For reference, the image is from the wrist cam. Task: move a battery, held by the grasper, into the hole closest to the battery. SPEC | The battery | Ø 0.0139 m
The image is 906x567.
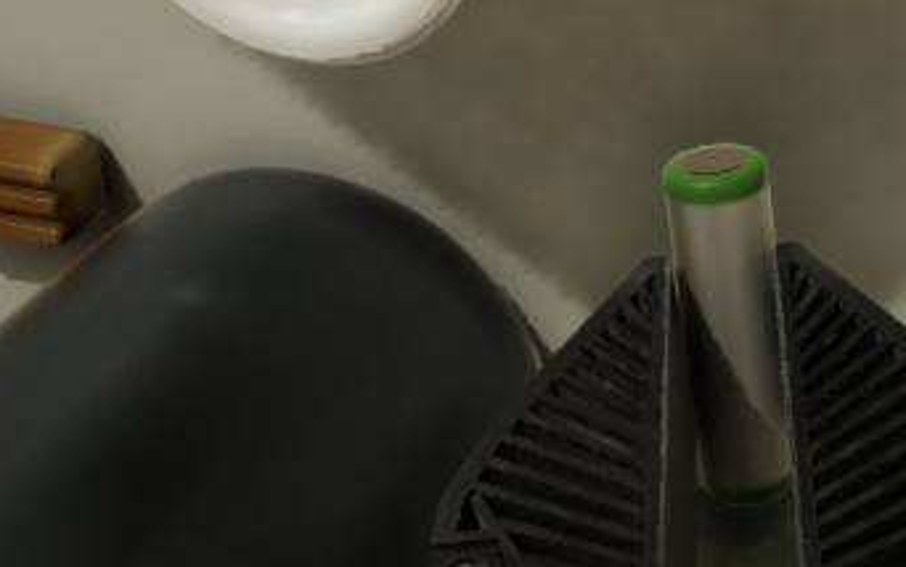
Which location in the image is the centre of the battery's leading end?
[751, 485]
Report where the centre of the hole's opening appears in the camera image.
[738, 508]
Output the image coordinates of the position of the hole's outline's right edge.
[790, 503]
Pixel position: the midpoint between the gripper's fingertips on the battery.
[732, 329]
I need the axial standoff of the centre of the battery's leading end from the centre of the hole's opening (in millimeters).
0.8 mm
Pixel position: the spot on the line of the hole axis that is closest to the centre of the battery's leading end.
[738, 504]
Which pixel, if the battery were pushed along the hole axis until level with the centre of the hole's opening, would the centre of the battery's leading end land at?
[751, 489]
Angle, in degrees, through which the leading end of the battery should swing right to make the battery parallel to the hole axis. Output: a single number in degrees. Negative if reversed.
-1
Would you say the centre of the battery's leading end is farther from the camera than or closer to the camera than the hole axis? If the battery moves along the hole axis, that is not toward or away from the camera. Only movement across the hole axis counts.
Farther
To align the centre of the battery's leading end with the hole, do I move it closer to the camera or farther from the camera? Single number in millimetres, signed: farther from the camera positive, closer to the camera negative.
-3.6
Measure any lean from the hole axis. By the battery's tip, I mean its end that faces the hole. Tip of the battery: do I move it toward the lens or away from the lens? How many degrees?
Away from the lens, 7°
